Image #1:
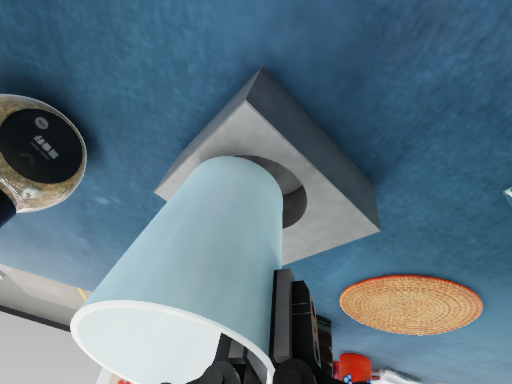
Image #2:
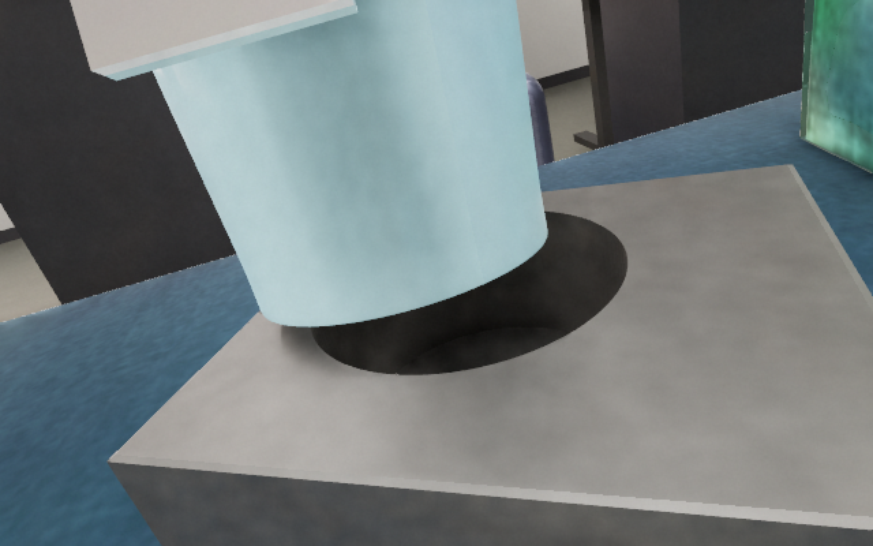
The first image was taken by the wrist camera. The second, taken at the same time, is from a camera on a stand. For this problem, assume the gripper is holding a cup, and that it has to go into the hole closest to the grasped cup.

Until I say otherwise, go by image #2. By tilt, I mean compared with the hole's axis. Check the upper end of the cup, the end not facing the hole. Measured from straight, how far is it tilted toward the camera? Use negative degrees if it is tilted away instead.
-9.1°
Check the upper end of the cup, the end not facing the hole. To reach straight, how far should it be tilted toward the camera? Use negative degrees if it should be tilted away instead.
9.1°
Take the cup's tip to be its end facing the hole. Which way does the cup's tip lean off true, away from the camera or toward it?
Toward
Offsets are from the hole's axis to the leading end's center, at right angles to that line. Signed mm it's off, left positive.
12.5 mm
